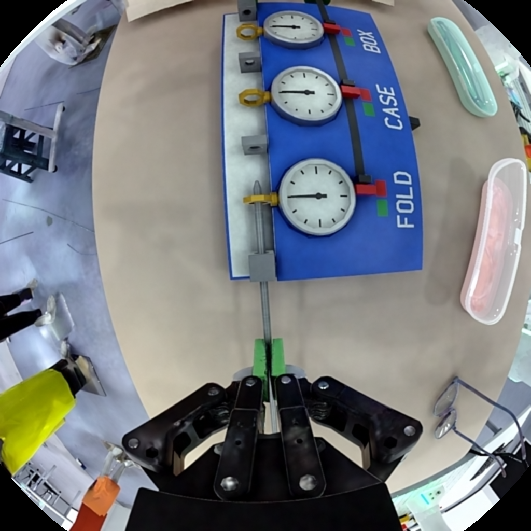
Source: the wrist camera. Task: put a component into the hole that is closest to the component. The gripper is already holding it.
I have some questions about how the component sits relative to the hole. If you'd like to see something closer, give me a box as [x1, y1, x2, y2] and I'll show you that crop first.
[210, 120, 320, 230]
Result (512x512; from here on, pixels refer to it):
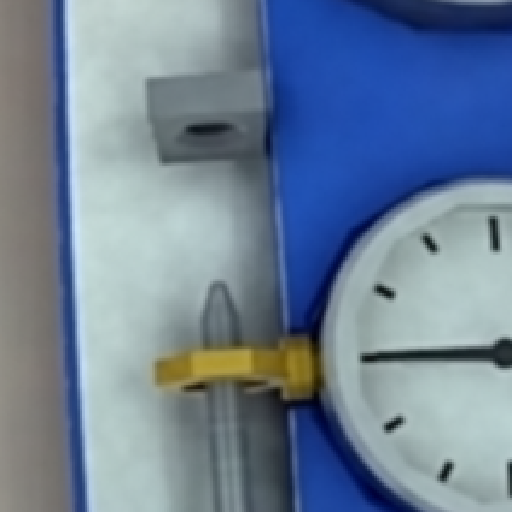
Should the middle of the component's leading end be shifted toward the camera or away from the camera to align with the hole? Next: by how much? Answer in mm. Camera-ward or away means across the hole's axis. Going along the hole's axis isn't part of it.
Away, 2.6 mm
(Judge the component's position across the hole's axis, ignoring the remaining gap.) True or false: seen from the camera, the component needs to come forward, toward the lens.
False
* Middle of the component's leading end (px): (217, 281)
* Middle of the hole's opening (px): (209, 134)
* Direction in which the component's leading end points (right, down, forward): [-0.07, -0.99, -0.16]
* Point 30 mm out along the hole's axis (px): (221, 349)
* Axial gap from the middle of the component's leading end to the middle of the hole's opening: 21.4 mm
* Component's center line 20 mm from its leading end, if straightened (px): (226, 434)
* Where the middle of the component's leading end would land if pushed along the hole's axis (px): (209, 128)
